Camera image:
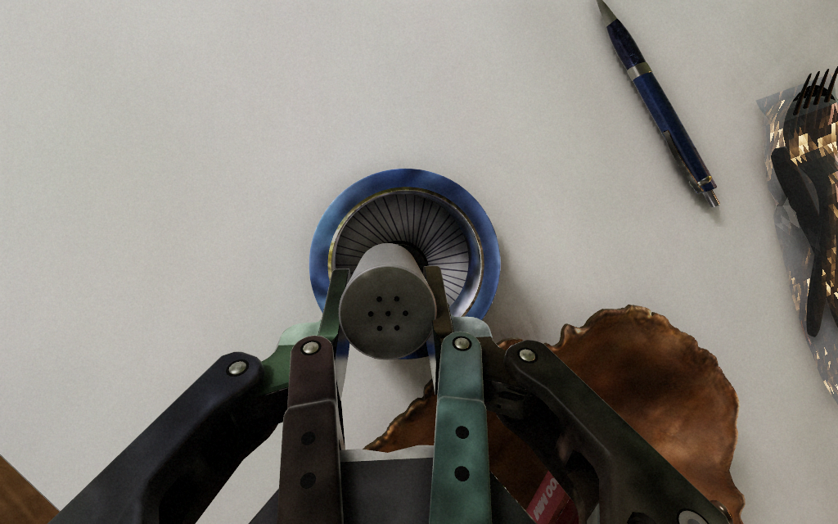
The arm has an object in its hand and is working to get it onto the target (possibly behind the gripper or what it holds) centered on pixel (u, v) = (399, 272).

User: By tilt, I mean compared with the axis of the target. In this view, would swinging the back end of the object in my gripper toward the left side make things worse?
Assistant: Yes

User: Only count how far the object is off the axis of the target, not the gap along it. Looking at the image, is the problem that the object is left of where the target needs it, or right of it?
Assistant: It's left of it.

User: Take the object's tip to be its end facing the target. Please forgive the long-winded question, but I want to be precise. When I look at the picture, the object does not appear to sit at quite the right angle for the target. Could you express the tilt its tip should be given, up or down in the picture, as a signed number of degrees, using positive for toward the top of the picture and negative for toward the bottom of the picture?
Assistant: -2°

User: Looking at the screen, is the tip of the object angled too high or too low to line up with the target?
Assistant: Too high
